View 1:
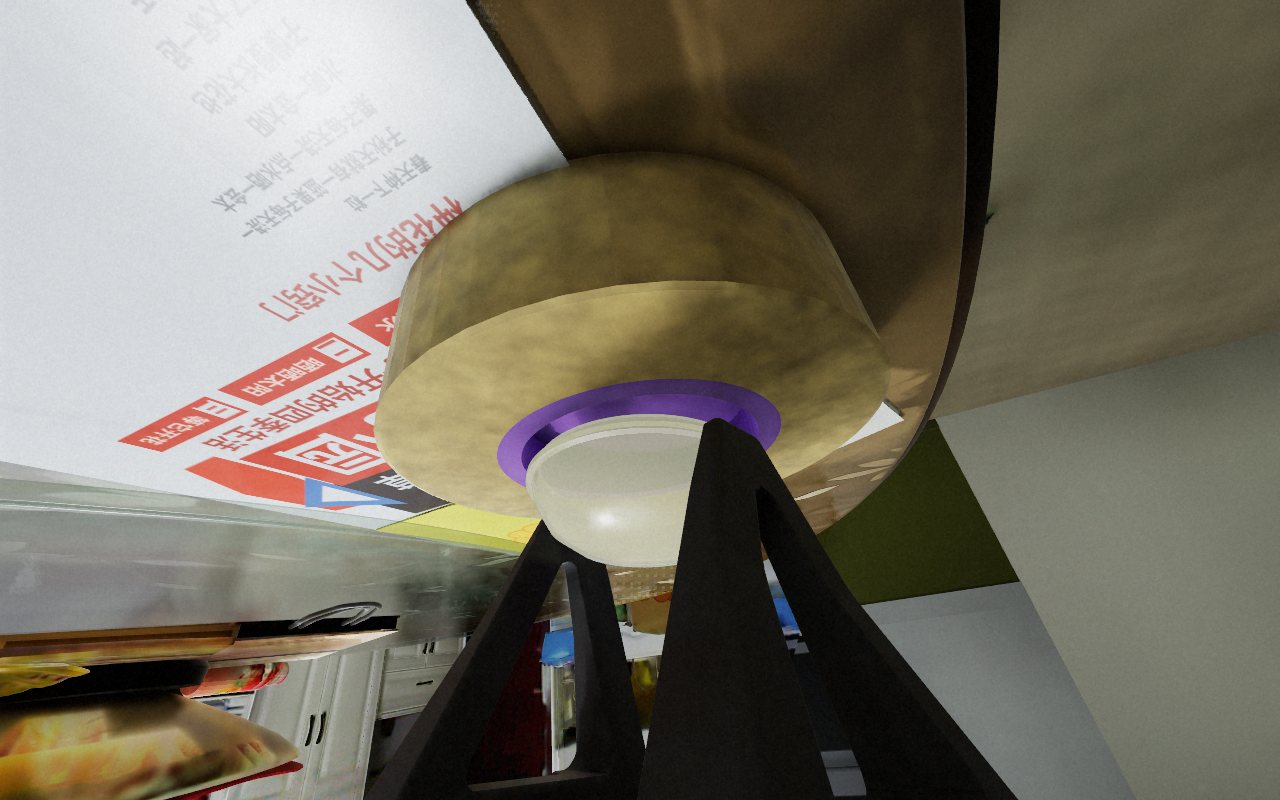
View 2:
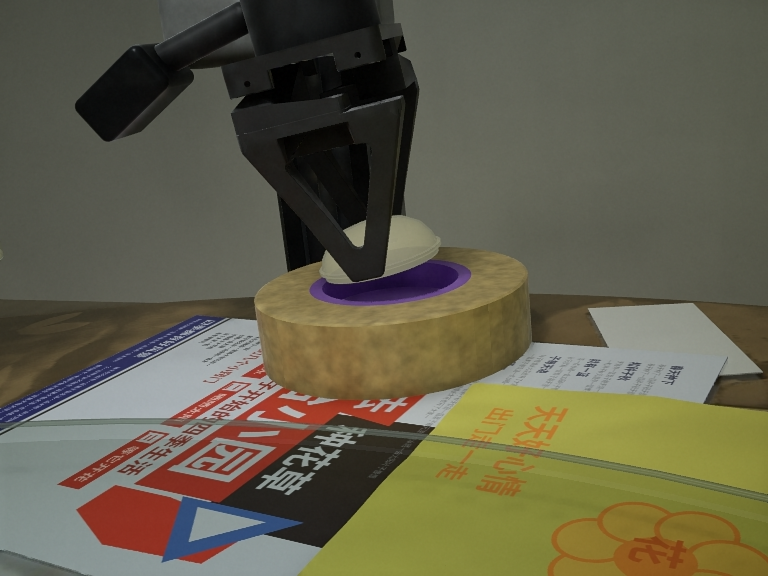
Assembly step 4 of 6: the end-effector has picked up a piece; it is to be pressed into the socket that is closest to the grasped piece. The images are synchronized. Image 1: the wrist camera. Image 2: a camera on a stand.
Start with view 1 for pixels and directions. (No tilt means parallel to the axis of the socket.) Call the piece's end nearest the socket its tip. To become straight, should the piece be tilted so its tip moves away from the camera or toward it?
It should be tilted so its tip moves toward the camera.
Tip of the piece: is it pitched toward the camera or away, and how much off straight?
Away, 7°
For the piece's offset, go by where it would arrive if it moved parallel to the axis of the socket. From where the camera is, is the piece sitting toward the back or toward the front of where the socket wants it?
front
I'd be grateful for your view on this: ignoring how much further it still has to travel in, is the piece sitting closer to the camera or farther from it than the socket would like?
closer
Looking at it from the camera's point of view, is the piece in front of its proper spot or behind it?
front
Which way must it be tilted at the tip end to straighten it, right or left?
left
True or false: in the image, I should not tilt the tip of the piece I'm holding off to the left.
False
